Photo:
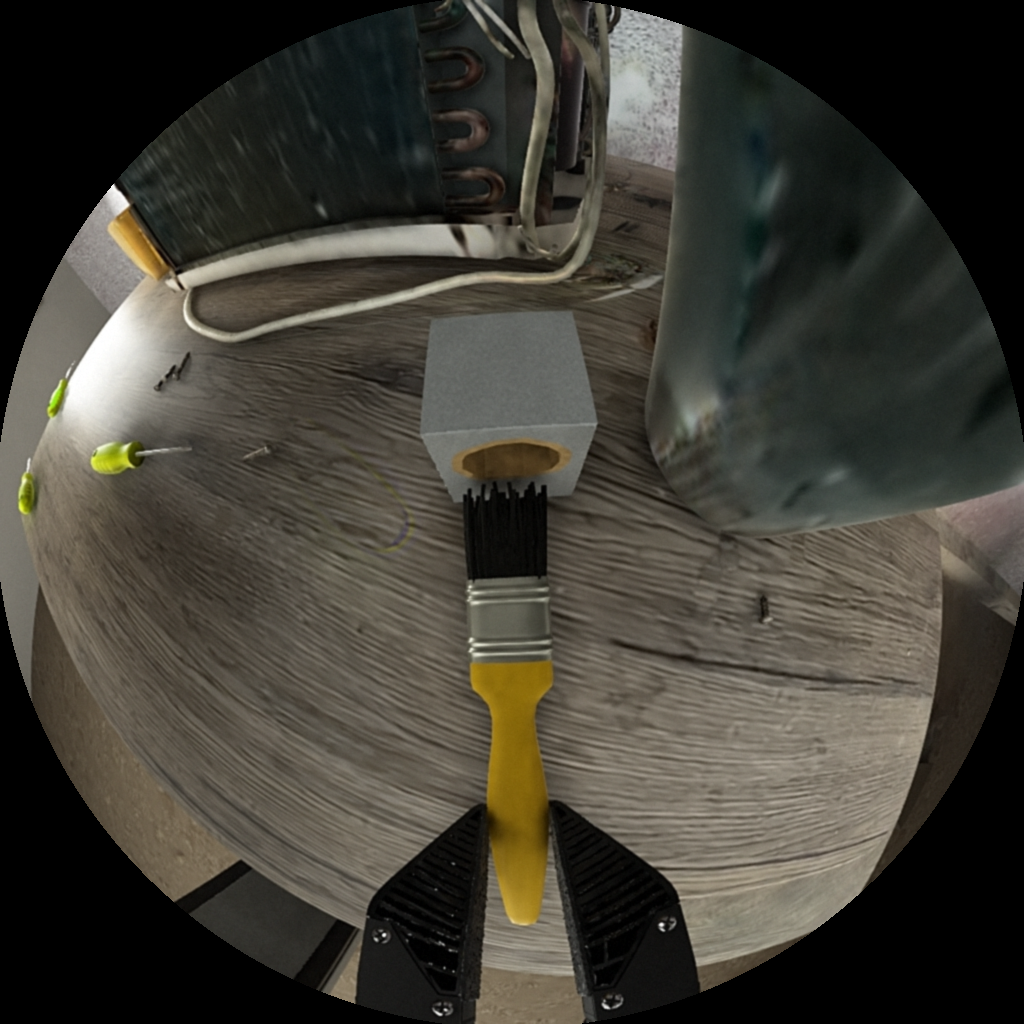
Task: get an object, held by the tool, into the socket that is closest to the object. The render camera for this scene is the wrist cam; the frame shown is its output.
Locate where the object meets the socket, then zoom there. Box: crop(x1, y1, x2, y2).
crop(280, 320, 790, 830)
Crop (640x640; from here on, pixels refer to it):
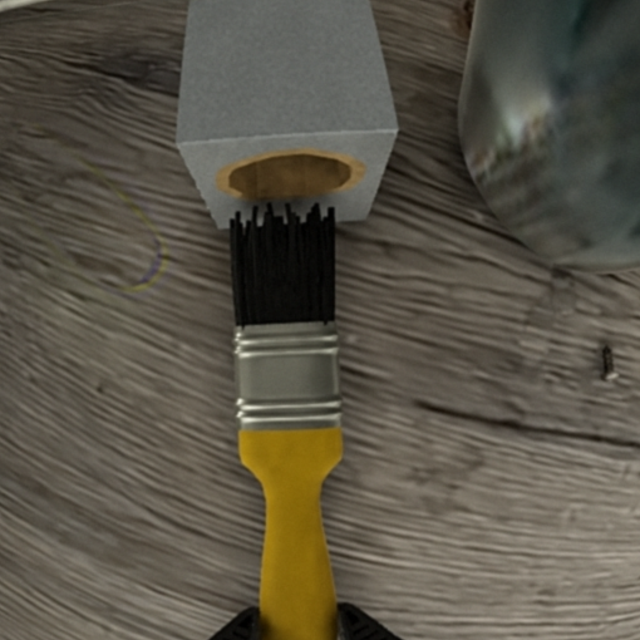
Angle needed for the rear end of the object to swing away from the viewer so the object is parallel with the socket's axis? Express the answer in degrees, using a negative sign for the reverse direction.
-0.2
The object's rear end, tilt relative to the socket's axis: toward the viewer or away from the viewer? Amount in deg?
away, 0.2 degrees
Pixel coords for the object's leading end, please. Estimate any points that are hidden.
(280, 211)
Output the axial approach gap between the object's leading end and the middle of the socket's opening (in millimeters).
4 mm
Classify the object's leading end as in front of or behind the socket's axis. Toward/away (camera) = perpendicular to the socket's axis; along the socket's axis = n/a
behind
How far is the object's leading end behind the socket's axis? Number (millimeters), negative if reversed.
+13
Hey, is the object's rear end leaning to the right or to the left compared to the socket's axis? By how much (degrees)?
left, 0.9 degrees
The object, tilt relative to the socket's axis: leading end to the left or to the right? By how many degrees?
right, 0.9 degrees
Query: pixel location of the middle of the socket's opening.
(289, 176)
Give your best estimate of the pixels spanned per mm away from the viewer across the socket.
1.8
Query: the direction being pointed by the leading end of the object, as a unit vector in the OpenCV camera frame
[-0.04, -0.95, 0.31]
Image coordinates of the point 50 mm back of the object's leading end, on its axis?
(288, 400)
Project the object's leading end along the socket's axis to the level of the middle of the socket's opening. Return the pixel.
(280, 198)
